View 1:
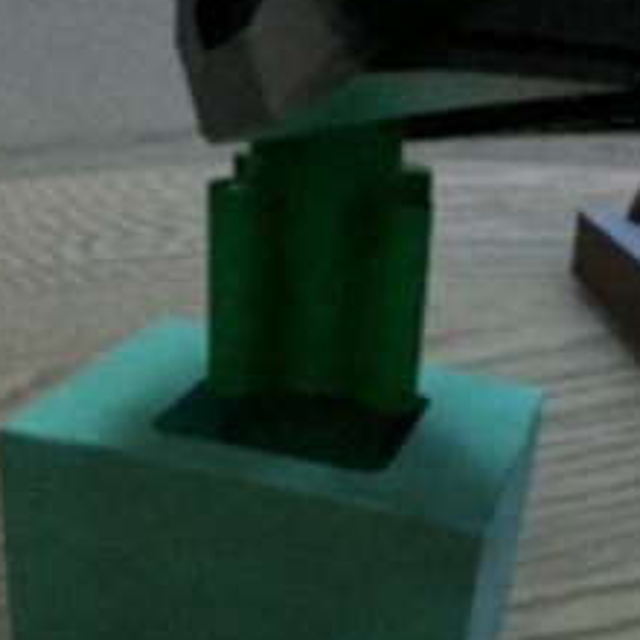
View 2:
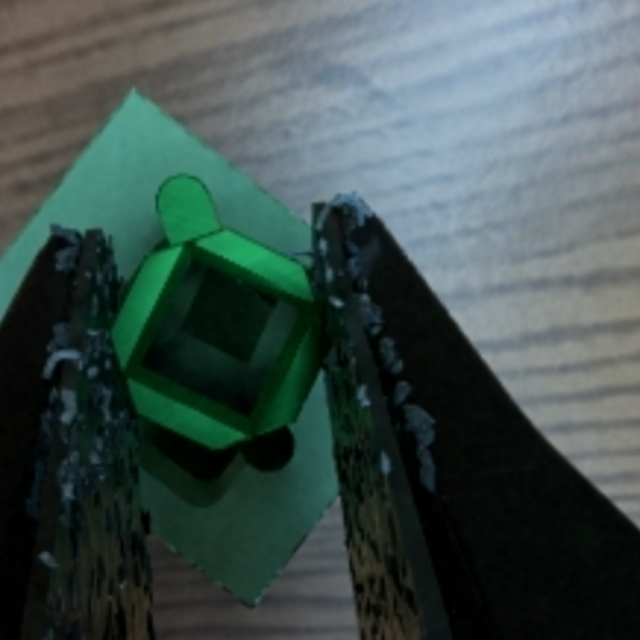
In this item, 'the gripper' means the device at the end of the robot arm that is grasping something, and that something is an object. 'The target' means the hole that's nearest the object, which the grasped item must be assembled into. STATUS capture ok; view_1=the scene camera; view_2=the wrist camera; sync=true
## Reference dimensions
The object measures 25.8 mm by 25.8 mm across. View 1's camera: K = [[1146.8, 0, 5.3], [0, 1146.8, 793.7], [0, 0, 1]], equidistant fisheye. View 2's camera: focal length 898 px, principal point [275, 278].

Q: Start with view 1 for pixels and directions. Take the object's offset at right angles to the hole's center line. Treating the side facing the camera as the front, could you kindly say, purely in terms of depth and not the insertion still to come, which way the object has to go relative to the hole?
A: Toward the front
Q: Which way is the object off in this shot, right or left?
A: It's off to the right.
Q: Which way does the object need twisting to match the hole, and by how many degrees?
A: Clockwise, 12°
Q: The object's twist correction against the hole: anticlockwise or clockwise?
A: The twist correction is clockwise.
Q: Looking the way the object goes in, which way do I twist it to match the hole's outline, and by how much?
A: Clockwise, 12°
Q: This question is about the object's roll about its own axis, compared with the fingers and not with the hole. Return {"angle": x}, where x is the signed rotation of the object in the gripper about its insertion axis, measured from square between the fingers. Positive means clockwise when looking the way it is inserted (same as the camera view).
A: {"angle": 32}
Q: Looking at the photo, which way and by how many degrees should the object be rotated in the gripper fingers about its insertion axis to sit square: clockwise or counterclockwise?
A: counterclockwise, 32°
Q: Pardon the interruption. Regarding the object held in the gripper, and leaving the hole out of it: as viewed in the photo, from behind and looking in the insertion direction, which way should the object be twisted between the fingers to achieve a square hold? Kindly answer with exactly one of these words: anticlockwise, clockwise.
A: anticlockwise
